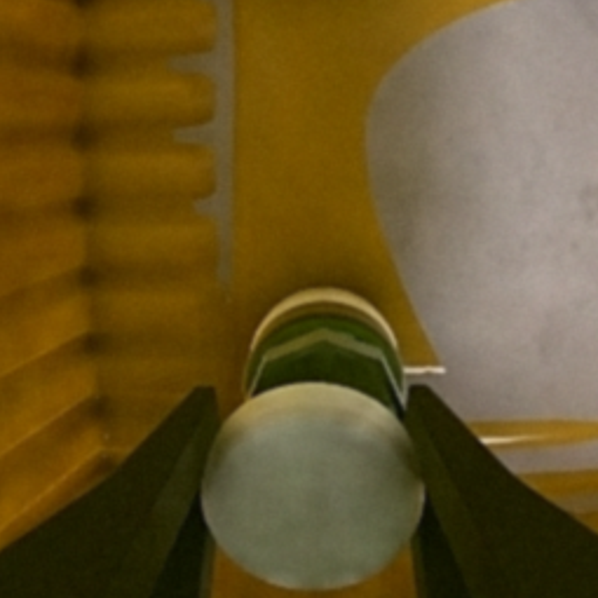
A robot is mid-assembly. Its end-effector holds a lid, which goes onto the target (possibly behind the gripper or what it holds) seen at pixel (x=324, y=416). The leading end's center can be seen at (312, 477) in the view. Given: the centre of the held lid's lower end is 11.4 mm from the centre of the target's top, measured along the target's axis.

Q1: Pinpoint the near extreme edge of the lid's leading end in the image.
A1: (312, 381)

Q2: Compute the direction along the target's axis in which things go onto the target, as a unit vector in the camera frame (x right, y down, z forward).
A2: [0.00, -0.13, 0.99]

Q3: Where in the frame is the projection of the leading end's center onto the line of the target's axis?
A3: (325, 447)

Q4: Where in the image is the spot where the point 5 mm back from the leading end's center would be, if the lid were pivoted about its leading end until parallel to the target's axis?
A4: (312, 494)

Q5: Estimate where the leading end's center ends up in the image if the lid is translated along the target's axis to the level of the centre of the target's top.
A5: (313, 444)

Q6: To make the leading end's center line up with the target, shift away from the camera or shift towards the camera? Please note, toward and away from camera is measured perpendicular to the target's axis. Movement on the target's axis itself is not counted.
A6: Towards
